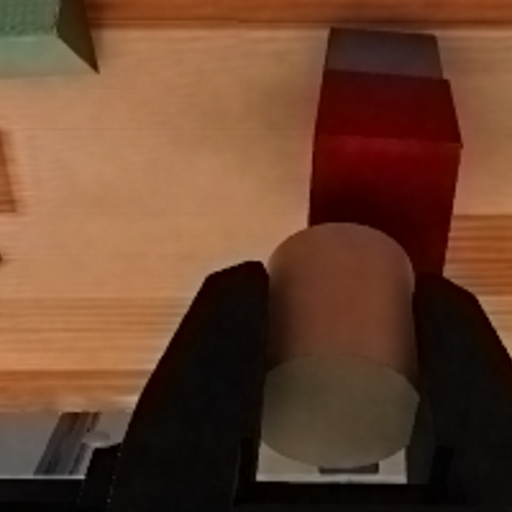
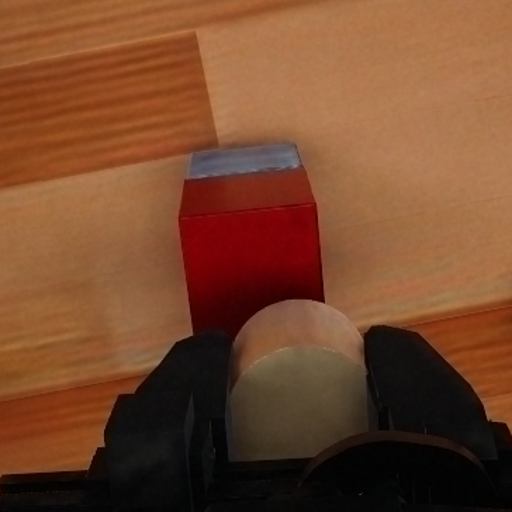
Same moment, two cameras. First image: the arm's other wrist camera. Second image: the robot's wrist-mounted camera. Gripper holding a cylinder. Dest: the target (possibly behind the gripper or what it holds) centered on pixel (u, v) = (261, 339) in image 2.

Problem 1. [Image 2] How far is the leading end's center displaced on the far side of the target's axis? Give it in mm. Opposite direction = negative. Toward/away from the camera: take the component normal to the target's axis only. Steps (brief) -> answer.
Image 2: leading end at (298, 363), target at (261, 339)
Image 1: leading end at (339, 275), target at (375, 263)
Let g be the gap along the axis, d the offset away from image 2's camera, and s the offset to the right in image 2
s ≈ 7.2 mm
In image 2 it looks 5.9 mm out along the axis: 0.41 g + 0.91 d - 0.04 s = 5.9
In image 1 it looks 2.3 mm out along the axis: 0.64 g - 0.77 d - 0.04 s = 2.3
Solving: g = 7.9 mm, d = 3.2 mm
Final answer: 3.2

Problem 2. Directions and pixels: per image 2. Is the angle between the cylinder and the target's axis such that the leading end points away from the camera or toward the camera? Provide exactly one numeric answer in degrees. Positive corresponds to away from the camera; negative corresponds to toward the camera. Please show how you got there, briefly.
If it were straight, the cylinder would be seen about 26° from end-on
It's seen about 20° from end-on
Its back end leans 26 - 20 = 6° toward the camera, so its leading end points away from the camera
Final answer: 6
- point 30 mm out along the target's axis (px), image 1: (374, 378)
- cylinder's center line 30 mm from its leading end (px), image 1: (327, 414)
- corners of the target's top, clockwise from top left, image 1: (311, 134), (463, 145), (429, 373), (297, 365)
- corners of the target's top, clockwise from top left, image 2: (176, 217), (316, 201), (339, 451), (210, 466)
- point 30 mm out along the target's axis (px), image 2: (267, 404)
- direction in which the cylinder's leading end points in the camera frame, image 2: [-0.06, -0.21, 0.98]
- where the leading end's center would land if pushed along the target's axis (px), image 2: (295, 348)
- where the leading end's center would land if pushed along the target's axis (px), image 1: (341, 249)

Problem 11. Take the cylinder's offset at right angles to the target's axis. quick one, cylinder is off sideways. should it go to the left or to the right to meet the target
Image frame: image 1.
to the right

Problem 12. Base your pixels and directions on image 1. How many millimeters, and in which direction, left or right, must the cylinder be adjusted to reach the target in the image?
7.1 mm, right
